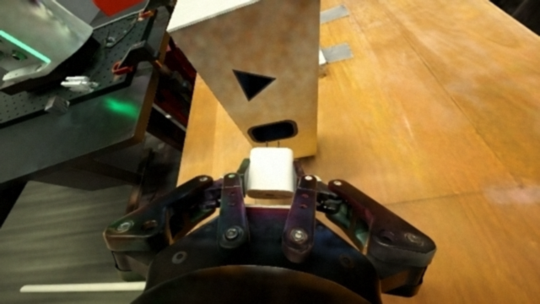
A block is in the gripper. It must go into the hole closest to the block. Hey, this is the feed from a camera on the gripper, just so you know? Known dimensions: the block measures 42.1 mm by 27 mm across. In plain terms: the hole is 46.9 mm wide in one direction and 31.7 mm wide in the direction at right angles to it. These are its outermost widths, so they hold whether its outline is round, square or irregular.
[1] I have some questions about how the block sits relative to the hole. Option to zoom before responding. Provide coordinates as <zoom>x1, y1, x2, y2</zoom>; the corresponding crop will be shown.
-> <zoom>200, 80, 330, 210</zoom>
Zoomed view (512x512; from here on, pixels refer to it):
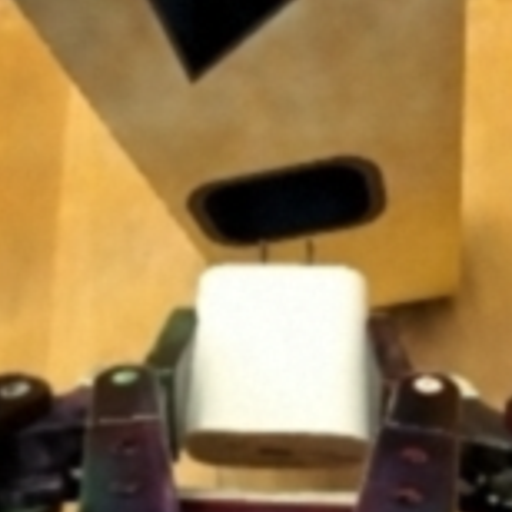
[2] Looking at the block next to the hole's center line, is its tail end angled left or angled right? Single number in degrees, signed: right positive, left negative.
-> -6.5
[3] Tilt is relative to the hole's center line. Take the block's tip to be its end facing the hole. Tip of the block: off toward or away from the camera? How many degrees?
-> Away, 6.1°
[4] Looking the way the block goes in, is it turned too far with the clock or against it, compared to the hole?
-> With it
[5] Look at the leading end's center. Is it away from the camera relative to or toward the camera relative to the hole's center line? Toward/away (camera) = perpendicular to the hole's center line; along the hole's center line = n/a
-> toward
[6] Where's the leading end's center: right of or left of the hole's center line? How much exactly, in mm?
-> left, 1.4 mm
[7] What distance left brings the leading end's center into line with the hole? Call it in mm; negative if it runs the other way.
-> -1.4
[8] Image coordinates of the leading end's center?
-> (286, 243)
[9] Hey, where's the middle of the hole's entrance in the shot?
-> (288, 206)
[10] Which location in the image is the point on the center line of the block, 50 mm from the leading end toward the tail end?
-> (277, 420)
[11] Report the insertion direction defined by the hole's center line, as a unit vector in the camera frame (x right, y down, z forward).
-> [-0.07, -0.89, 0.45]
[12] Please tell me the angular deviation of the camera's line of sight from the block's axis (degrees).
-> 54.4°
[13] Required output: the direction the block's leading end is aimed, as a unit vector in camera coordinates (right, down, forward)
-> [0.05, -0.85, 0.53]
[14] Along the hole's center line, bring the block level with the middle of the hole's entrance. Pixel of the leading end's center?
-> (282, 194)
